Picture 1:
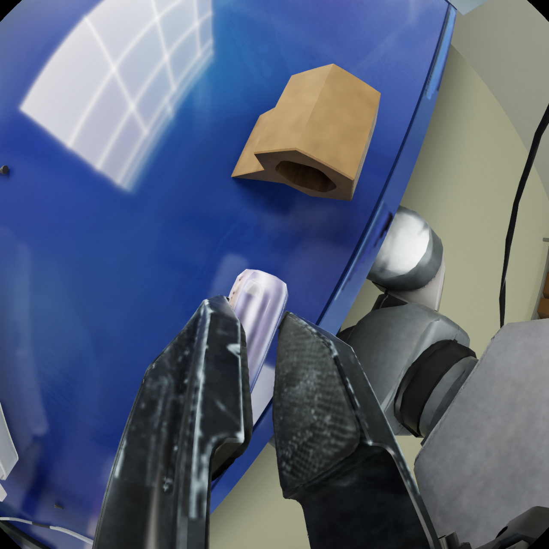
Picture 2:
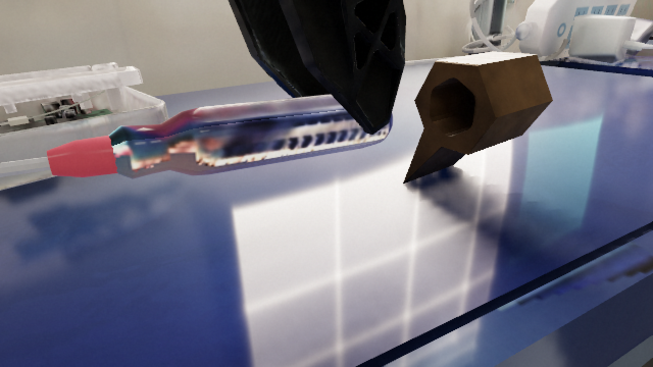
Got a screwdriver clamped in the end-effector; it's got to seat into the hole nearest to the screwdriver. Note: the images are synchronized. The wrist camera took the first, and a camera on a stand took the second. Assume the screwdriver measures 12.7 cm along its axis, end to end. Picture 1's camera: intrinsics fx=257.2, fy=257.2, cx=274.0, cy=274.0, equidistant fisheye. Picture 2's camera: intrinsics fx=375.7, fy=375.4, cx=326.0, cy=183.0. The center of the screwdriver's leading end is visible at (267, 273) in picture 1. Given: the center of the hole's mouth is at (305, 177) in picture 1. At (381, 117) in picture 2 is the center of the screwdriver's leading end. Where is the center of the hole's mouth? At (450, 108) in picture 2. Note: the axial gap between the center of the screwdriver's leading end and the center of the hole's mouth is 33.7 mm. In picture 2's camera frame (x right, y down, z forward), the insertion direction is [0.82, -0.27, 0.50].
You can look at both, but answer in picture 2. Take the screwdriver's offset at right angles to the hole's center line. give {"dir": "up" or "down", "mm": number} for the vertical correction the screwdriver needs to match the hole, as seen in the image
{"dir": "down", "mm": 2.6}
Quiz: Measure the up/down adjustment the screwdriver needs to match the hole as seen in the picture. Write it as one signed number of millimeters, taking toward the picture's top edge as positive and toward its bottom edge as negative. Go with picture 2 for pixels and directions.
-2.6 mm
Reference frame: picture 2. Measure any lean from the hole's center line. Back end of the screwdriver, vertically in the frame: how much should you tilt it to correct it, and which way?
4°, down
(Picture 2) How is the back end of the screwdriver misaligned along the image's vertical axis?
Tilted up
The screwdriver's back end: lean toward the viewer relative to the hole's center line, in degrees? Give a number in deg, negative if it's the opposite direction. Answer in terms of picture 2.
1
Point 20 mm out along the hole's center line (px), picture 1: (283, 232)
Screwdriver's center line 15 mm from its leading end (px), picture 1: (250, 319)
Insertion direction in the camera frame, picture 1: [0.36, -0.93, -0.04]
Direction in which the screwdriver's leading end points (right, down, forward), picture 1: [0.35, -0.94, 0.03]
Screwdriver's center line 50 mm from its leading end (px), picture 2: (234, 138)
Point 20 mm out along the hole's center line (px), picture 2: (412, 117)
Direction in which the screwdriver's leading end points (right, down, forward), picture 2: [0.83, -0.20, 0.52]
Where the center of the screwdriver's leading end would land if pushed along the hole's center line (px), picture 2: (449, 100)
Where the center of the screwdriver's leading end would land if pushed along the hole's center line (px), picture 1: (305, 174)
